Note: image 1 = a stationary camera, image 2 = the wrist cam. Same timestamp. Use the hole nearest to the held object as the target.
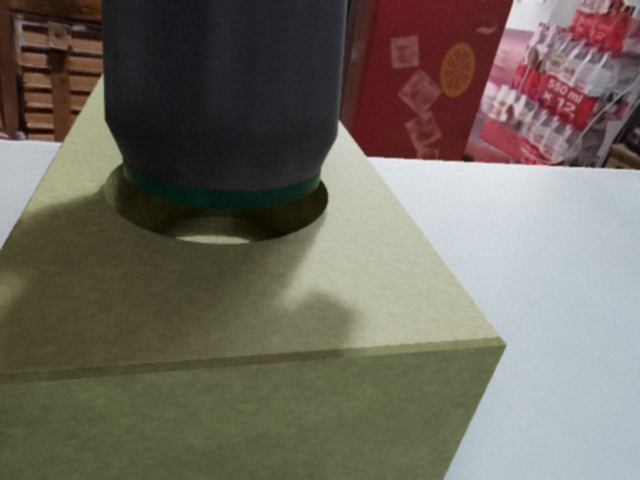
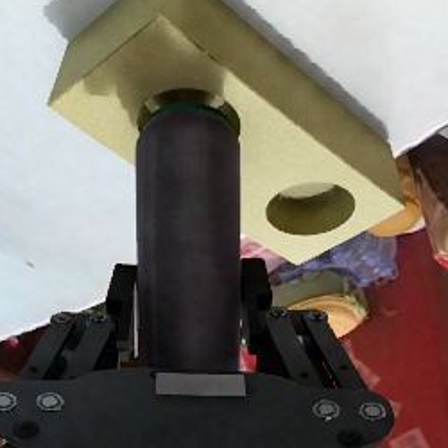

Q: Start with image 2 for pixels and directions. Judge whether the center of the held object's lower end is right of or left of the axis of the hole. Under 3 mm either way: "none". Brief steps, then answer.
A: Leading end at [187, 133], hole at [188, 126]
Gap along the axis ≈ 2.9 mm
Pushed straight in, it lands at [188, 127]
Its miss has a component of 0.4 px left
Scale that way ≈ 2.63 px/mm
Offset = 0.4 / 2.63 = 0.2 mm
Answer: none
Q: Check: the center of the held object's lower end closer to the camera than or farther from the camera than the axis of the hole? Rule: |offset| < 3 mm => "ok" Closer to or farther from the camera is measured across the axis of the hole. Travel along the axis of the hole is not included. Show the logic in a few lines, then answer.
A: Image 2: leading end at [187, 133], hole at [188, 126]
Image 1: leading end at [225, 169], hole at [222, 184]
Let g be the gap along the axis, d the offset away from image 2's camera, and s the offset to the right in image 2
s ≈ -0.2 mm
In image 2 it looks 2.5 mm out along the axis: 0.71 g + 0.71 d = 2.5
In image 1 it looks 0.6 mm across the axis (right is positive): 0.71 d - 0.71 s = 0.6
Solving: g = 2.9 mm, d = 0.6 mm
Answer: ok
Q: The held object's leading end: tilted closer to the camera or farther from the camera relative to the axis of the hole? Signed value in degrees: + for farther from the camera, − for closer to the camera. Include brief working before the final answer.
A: If it were straight, the held object would be seen about 46° from end-on
It's seen about 49° from end-on
Its rear end leans 49 - 46 = 3° farther from the camera, so its leading end points closer to the camera
Answer: -3
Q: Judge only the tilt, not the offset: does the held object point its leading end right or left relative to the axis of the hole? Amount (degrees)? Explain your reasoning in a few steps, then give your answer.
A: Leading end at [187, 133]
50 mm back along its center line: [188, 245]
If it were straight, that would be at [180, 241]
The difference has a component of 8.9 px right
At about 3.12 px/mm, that's 8.9 / 3.12 = 2.9 mm
Its rear end leans asin(2.9 / 50) = 3° that way, so its leading end points left
Answer: left, 3 degrees
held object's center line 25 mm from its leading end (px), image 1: [229, 18]
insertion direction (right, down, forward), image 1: [-0.13, 0.84, 0.53]
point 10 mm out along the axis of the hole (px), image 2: [187, 145]
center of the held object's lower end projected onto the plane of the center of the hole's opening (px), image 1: [225, 183]
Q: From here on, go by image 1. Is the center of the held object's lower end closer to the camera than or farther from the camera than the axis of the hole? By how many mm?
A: farther, 0.4 mm
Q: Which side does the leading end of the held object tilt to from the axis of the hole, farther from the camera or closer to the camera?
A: closer
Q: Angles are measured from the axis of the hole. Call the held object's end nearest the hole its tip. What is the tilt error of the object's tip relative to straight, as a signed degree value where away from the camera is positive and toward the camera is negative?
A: -4°
